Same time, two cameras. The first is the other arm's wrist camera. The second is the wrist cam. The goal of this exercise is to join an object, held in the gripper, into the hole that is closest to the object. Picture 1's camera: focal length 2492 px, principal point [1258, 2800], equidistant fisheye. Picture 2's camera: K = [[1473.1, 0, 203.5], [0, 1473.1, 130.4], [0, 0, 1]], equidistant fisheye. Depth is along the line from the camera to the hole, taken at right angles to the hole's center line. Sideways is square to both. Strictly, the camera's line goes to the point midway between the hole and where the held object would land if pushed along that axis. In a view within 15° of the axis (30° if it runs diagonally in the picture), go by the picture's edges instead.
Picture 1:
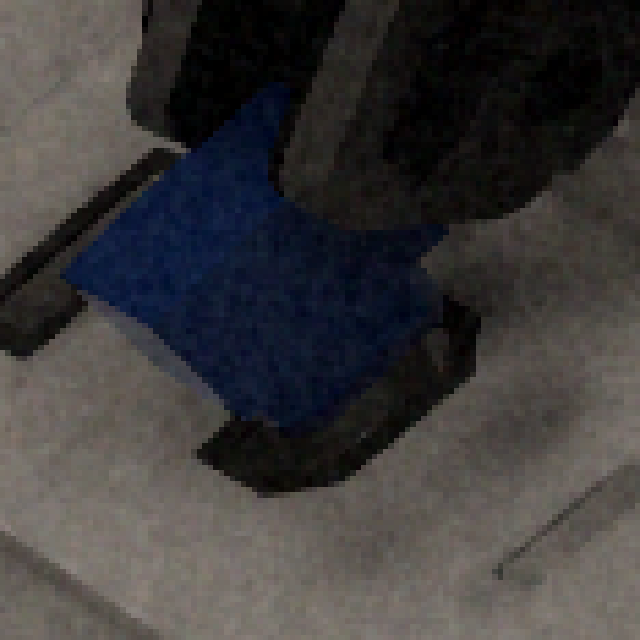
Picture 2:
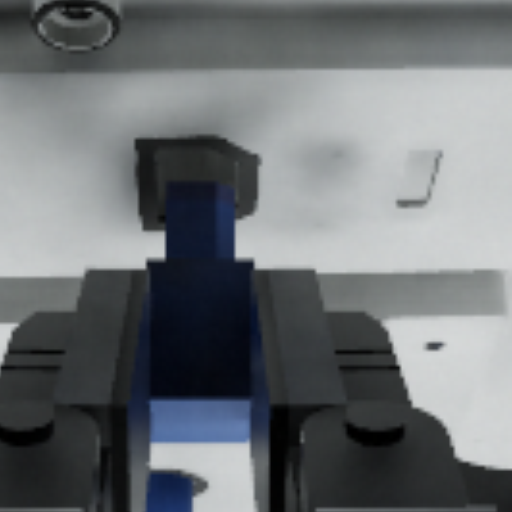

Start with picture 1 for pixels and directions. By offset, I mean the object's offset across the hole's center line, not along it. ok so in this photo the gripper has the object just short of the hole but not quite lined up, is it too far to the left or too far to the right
too far to the right
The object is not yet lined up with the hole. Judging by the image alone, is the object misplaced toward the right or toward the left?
Toward the right
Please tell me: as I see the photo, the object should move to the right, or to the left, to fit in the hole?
To the left
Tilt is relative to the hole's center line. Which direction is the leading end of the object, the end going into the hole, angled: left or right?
right
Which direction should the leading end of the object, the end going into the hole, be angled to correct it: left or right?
left
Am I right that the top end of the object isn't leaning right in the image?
Yes
